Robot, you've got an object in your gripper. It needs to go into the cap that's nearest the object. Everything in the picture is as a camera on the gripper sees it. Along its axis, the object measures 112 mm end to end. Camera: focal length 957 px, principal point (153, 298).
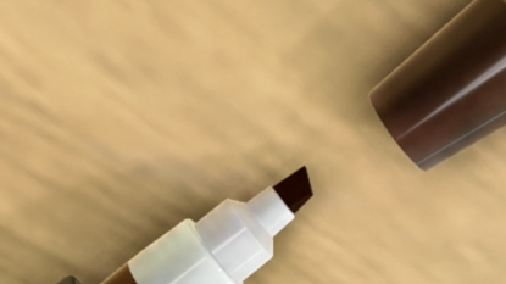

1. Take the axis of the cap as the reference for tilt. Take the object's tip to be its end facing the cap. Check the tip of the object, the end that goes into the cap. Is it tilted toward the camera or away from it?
Away from it
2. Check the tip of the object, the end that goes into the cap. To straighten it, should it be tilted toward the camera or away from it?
Toward the camera
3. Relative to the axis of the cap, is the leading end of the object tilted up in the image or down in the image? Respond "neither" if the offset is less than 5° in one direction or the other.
neither
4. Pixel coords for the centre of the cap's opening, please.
(397, 132)
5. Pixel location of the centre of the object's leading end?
(311, 174)
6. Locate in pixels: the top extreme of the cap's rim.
(371, 96)
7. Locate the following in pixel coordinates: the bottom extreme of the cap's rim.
(423, 168)
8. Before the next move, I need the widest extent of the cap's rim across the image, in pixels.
88 px
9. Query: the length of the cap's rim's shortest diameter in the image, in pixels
13 px
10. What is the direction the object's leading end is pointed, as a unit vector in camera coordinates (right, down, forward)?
[0.77, -0.61, -0.19]
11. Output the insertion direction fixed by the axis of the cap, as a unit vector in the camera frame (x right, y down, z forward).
[0.73, -0.53, -0.42]
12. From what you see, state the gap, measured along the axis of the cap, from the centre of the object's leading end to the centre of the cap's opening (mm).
15.2 mm
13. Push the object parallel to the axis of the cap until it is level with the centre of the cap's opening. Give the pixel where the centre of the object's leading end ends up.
(389, 117)
